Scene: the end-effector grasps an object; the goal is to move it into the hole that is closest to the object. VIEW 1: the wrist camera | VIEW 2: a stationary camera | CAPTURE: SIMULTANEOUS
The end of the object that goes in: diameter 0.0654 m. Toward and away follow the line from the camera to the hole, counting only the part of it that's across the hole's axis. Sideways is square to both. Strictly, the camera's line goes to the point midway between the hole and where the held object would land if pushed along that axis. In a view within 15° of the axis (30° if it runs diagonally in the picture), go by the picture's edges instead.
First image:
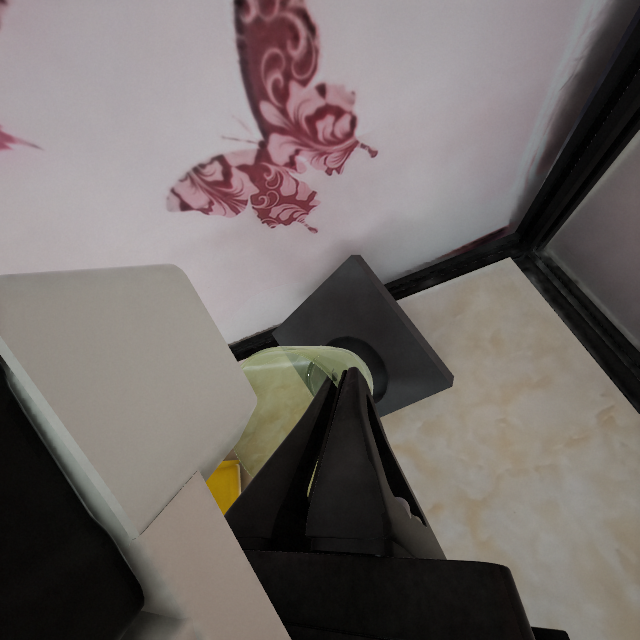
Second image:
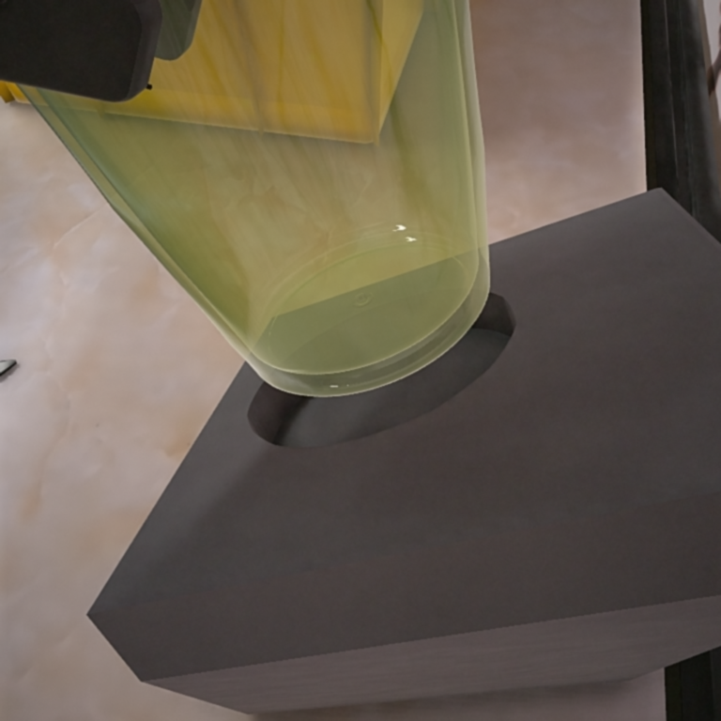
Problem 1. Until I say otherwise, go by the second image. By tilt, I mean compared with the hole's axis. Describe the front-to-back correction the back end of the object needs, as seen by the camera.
Leaning away from the camera
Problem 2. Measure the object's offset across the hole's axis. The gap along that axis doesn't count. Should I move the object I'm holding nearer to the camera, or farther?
I should move it nearer.
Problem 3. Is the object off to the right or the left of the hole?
It's off to the right.
